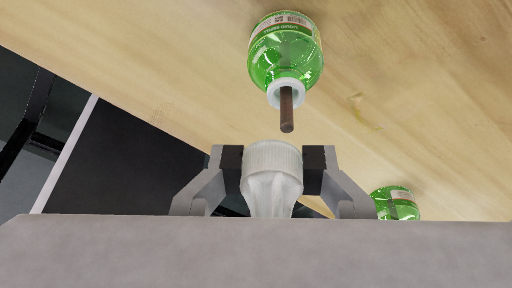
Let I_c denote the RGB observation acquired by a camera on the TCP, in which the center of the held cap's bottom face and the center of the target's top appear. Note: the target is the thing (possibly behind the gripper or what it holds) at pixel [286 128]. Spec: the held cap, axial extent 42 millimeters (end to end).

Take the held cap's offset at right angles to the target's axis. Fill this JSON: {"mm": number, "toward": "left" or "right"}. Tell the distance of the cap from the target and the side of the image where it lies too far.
{"mm": 7.4, "toward": "left"}

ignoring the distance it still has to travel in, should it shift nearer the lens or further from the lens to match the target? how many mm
nearer the lens, 1.5 mm

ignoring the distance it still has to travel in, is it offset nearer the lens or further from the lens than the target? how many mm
further from the lens, 1.5 mm
